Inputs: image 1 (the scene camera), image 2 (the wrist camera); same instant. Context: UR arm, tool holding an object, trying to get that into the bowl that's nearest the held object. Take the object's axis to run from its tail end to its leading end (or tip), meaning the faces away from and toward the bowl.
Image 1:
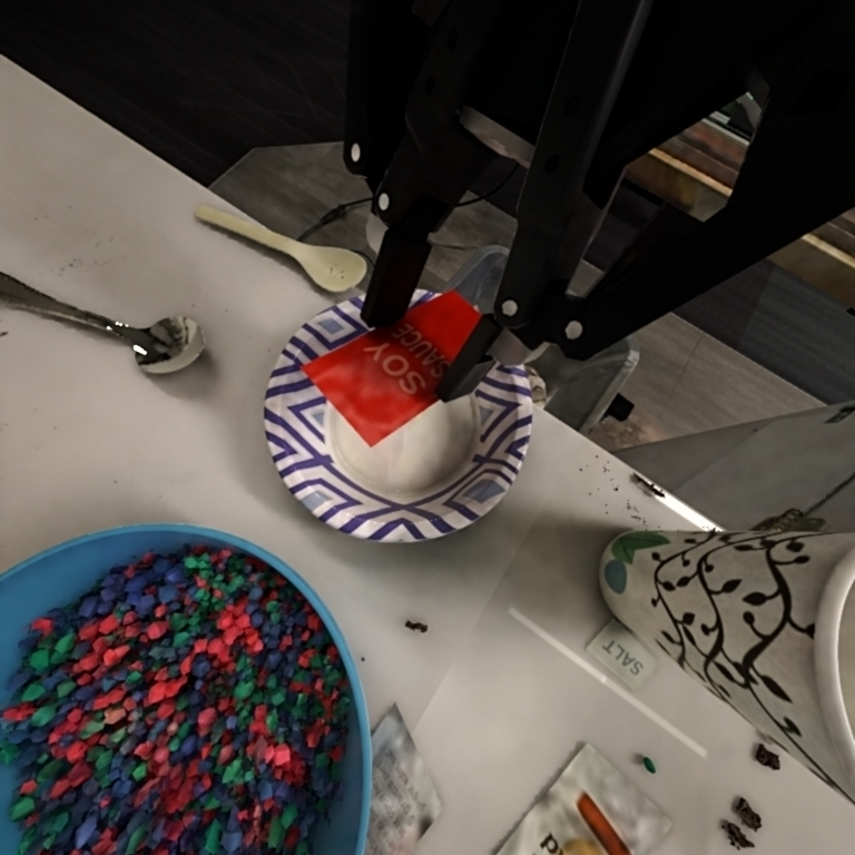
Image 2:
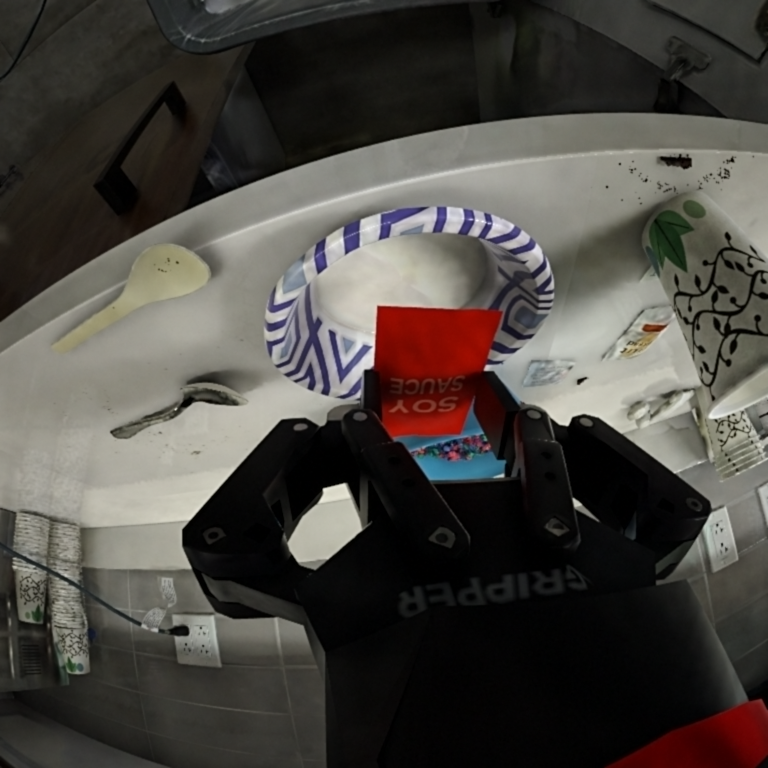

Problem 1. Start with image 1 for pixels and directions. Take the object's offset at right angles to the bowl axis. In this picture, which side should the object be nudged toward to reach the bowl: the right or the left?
It should be nudged toward the left.
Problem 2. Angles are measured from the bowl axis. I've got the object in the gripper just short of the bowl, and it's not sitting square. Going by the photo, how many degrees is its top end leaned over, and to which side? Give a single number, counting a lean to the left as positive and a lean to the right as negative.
-4°
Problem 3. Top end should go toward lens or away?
toward
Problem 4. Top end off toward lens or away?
away
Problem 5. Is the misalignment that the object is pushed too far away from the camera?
Yes
